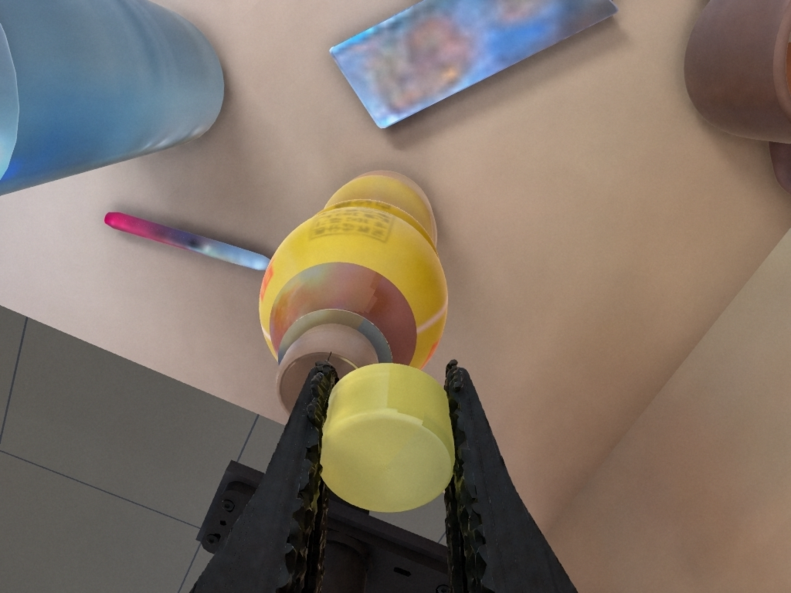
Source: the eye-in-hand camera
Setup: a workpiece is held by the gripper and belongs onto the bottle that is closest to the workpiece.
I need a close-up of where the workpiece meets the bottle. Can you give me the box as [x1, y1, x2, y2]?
[190, 190, 550, 550]
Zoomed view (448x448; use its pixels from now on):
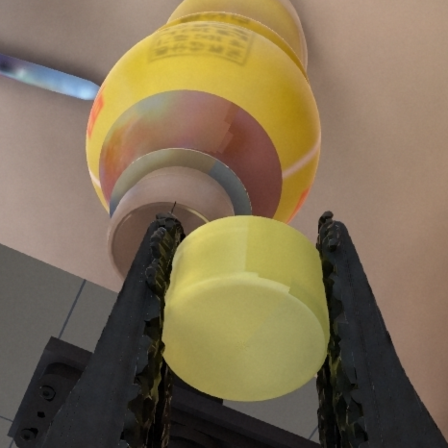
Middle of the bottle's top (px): (167, 253)
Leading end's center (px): (247, 279)
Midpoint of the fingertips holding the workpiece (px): (247, 228)
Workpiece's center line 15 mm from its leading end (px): (243, 337)
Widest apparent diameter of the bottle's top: 122 px
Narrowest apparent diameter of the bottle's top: 104 px
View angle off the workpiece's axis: 41°
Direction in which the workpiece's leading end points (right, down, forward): [0.04, -0.46, 0.89]

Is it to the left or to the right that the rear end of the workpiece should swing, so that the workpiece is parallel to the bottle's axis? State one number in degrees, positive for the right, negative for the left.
-2

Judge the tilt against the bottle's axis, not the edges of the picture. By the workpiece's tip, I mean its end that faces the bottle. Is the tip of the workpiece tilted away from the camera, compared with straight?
No
